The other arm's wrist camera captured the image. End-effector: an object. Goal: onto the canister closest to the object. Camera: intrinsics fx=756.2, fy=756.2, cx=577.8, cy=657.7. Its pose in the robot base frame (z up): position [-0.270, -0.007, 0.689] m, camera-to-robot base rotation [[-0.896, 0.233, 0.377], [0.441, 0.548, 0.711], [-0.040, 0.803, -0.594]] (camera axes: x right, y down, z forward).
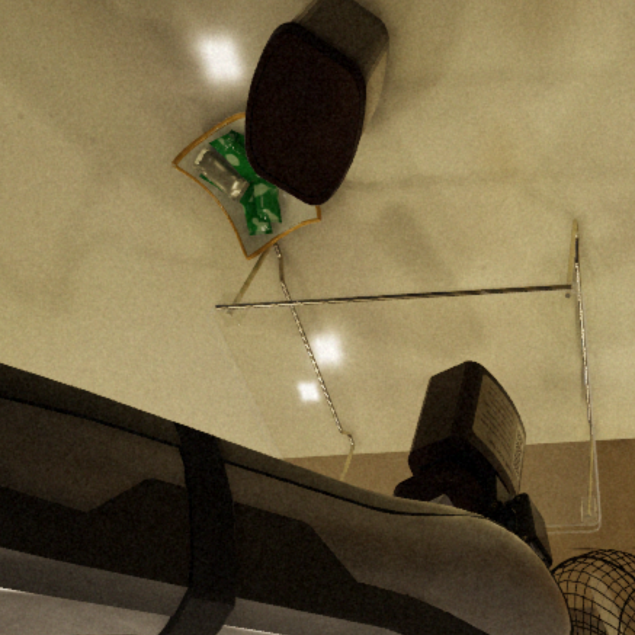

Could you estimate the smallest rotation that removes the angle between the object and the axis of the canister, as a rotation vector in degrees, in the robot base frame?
[-10, 11, 0]
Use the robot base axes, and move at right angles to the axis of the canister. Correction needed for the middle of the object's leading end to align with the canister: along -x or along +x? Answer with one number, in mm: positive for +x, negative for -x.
0
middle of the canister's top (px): (463, 487)
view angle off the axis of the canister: 42°
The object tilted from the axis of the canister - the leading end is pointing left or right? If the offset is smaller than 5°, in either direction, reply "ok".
ok
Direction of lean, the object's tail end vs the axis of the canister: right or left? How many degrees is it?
right, 1°
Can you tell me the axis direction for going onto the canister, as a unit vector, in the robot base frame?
[0.00, 0.00, -1.00]
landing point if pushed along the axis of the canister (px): (463, 487)
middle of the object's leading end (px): (456, 526)
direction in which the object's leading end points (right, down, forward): [-0.05, -0.63, 0.77]
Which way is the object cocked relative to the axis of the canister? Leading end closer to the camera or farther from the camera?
farther
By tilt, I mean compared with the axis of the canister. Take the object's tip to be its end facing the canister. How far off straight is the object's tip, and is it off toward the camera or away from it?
15°, away from the camera
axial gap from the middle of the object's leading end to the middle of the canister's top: 43 mm
